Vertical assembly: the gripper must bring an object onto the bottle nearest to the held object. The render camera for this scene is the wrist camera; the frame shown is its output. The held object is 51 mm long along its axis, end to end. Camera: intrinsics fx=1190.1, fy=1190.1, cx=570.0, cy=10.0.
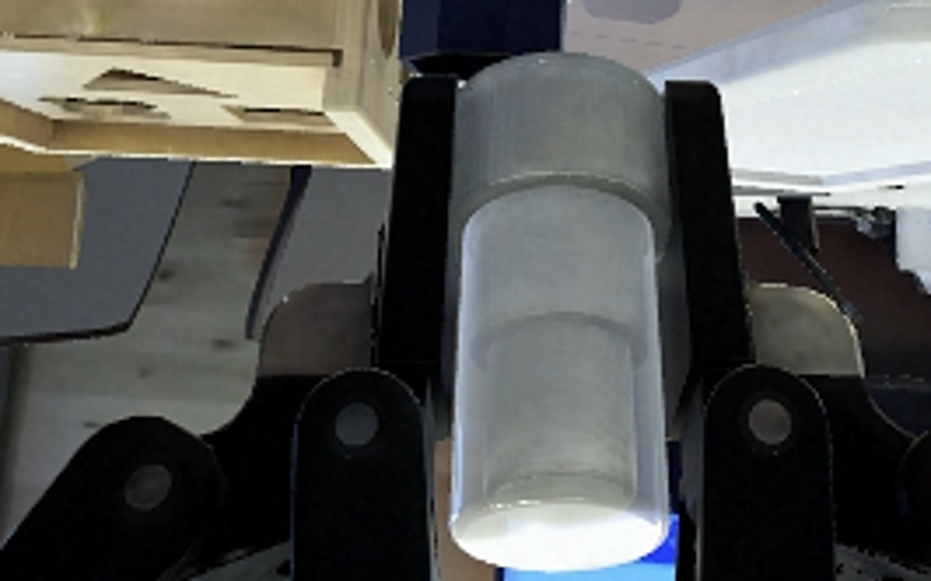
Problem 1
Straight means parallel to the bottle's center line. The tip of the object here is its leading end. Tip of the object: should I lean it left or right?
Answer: Right.
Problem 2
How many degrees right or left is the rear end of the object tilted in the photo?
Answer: 2° right.
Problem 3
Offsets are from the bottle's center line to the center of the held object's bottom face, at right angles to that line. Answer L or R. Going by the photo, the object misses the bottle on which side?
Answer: R
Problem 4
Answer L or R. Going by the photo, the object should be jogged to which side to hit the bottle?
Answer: L
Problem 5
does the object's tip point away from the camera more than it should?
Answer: yes
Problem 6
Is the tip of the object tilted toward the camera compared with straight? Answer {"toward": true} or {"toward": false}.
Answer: {"toward": false}
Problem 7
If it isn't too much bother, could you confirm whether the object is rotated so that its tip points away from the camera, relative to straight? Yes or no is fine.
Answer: Yes
